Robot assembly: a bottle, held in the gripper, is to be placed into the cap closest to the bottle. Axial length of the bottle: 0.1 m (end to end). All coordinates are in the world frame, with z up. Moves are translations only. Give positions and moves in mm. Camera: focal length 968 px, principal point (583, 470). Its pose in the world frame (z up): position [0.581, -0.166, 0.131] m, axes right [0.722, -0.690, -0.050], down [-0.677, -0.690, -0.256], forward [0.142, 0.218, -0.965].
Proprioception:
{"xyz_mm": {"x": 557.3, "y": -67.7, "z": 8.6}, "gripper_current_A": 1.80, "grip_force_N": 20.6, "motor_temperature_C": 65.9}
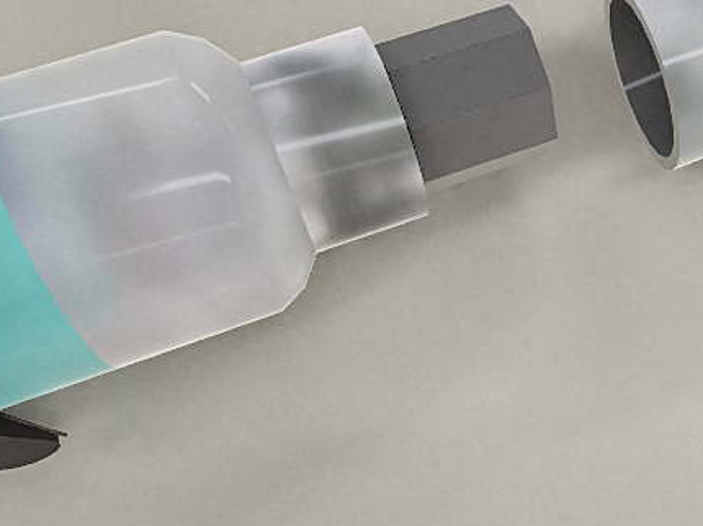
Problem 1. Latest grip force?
20.6 N

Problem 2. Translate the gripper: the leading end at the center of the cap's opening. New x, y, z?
{"x": 566.5, "y": -80.3, "z": 11.8}
